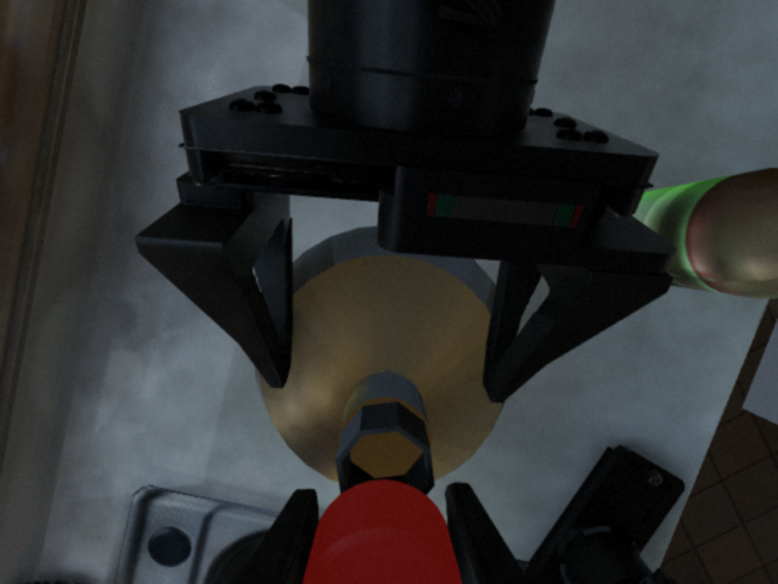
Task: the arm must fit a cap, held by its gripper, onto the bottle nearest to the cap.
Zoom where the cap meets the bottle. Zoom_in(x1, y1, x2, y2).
zoom_in(240, 324, 500, 584)
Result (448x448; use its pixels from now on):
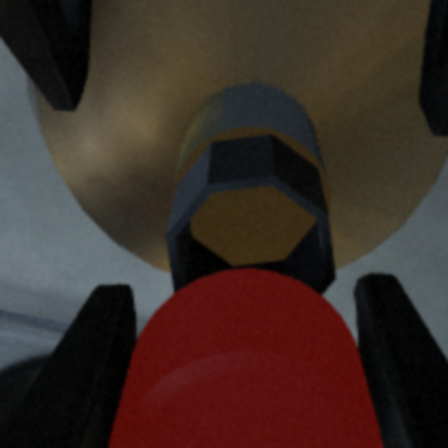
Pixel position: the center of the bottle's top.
(251, 257)
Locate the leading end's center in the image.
(245, 377)
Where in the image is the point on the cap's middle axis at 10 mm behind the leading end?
(246, 428)
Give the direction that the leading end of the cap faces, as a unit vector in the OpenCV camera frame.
[-0.02, -0.01, 1.00]
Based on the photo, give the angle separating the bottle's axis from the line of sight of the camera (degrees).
31
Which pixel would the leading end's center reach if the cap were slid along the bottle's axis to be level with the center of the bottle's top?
(246, 325)
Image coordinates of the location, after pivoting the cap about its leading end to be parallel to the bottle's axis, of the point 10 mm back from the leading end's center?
(245, 436)
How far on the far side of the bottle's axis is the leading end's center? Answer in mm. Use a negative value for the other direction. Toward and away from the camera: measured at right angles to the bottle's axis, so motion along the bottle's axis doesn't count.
11.0
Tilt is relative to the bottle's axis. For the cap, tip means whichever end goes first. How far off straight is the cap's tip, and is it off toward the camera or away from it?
6°, away from the camera
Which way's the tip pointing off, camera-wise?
Away from the camera.
